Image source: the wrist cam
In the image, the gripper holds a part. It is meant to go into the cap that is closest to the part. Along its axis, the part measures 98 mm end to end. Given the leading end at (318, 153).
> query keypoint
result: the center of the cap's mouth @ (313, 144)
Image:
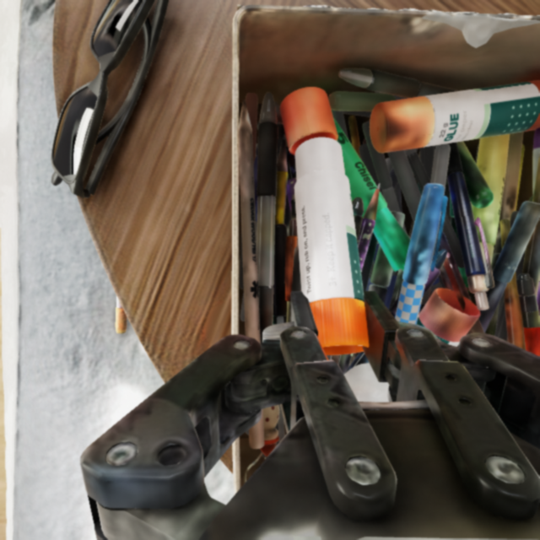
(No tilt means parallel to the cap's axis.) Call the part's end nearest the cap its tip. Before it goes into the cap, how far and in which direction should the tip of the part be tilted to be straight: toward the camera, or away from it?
15° toward the camera
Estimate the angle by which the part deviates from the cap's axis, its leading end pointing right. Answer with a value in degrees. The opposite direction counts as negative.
7
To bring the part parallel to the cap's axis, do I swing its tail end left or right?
right
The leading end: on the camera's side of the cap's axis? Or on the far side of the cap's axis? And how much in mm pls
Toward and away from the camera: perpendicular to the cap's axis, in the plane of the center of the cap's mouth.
camera's side, 7.7 mm
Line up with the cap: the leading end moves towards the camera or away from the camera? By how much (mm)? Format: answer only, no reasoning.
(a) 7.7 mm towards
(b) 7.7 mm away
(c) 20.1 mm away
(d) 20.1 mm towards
b
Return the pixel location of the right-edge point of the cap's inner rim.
(336, 137)
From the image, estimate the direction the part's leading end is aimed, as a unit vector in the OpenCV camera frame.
[-0.04, -0.93, 0.36]
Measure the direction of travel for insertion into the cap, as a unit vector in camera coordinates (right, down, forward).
[-0.21, -0.97, 0.14]
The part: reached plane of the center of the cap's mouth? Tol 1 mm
no
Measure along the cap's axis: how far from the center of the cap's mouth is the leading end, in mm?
8.6 mm
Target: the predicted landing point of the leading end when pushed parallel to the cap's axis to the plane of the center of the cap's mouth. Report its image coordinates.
(314, 137)
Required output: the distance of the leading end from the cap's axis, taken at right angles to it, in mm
7.8 mm
